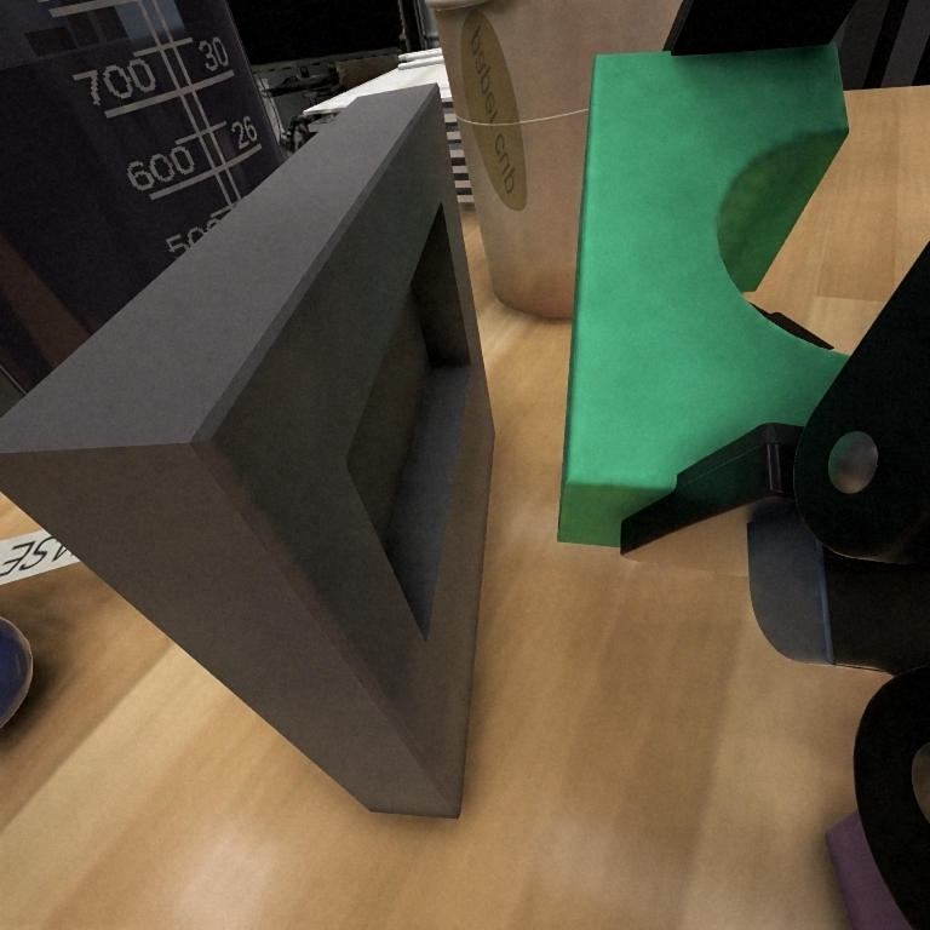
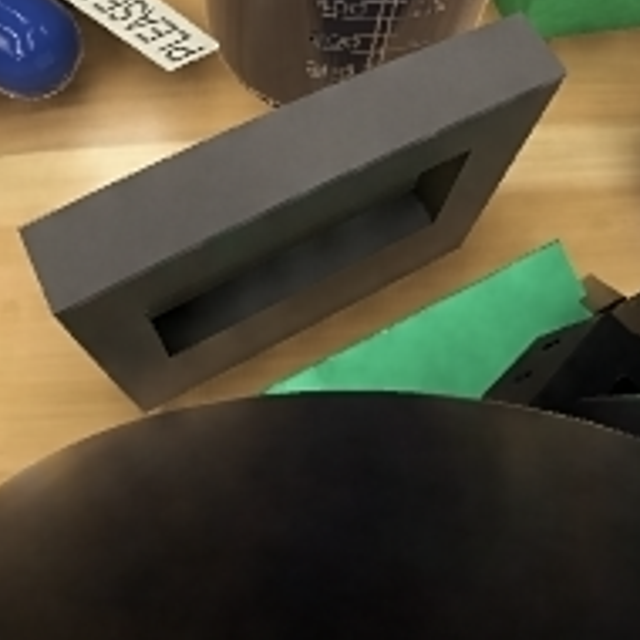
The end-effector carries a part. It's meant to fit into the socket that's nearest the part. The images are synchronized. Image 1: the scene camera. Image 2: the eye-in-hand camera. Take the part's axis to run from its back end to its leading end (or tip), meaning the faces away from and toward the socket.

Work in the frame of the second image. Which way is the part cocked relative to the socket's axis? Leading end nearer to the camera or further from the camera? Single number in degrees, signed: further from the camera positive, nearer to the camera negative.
-4

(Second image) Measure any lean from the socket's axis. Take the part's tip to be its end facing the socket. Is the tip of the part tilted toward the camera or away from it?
toward

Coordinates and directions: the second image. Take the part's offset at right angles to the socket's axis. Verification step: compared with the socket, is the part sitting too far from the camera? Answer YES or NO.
NO

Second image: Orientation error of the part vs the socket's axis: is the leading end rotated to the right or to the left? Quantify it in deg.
5 degrees right

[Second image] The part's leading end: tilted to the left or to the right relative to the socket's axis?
right

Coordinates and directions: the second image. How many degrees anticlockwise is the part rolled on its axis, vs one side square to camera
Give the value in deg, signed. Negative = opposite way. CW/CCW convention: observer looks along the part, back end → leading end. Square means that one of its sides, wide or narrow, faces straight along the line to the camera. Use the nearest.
9

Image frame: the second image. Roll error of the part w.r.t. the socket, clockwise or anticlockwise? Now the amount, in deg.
25 degrees anticlockwise

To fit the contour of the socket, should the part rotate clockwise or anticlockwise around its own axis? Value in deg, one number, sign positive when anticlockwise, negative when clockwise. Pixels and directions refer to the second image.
-25

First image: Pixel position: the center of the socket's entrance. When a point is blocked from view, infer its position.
(435, 392)

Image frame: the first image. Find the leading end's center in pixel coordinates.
(574, 311)

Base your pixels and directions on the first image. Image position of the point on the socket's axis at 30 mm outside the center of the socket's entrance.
(602, 380)

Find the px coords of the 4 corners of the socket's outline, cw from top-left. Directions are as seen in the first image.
(441, 199), (471, 364), (426, 645), (344, 462)

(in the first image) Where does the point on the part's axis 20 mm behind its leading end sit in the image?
(697, 314)

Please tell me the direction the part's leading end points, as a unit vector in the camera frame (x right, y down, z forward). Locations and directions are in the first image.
[-0.98, -0.07, 0.17]

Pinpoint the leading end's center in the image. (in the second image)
(401, 328)

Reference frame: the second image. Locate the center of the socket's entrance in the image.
(311, 258)

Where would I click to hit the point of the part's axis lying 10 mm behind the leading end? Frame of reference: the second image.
(422, 370)

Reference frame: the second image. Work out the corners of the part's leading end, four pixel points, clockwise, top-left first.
(223, 408), (558, 238), (555, 256), (283, 394)

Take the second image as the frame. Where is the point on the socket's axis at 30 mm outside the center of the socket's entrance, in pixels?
(378, 371)

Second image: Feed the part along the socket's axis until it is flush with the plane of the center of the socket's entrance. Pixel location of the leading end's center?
(341, 228)

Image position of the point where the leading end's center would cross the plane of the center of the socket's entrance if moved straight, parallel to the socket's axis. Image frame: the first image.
(429, 325)
